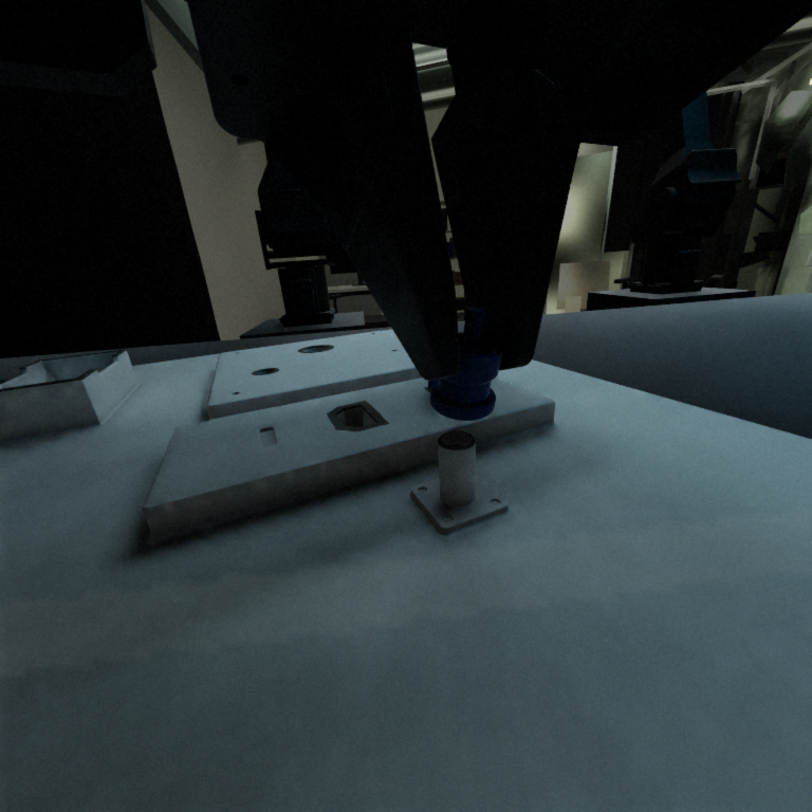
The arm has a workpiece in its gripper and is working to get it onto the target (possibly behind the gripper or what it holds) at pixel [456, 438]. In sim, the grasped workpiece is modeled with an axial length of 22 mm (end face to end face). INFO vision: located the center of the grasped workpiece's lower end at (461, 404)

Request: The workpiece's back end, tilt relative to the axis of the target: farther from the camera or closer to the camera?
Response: Closer
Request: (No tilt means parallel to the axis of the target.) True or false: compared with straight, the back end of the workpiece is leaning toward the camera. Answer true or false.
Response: true
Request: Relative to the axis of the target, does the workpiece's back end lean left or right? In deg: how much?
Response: 7.3° right
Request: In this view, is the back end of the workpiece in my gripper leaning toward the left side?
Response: No
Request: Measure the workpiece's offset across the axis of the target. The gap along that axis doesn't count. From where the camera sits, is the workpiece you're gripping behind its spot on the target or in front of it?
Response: Behind
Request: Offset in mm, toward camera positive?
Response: -5 mm
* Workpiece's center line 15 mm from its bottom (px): (470, 342)
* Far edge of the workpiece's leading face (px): (461, 389)
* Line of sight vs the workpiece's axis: 59.7°
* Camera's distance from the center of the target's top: 8.1 cm
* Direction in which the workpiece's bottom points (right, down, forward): [-0.04, 0.85, 0.52]
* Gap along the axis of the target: 6 mm
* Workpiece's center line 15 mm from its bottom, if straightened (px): (460, 339)
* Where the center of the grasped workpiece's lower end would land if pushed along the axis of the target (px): (461, 428)
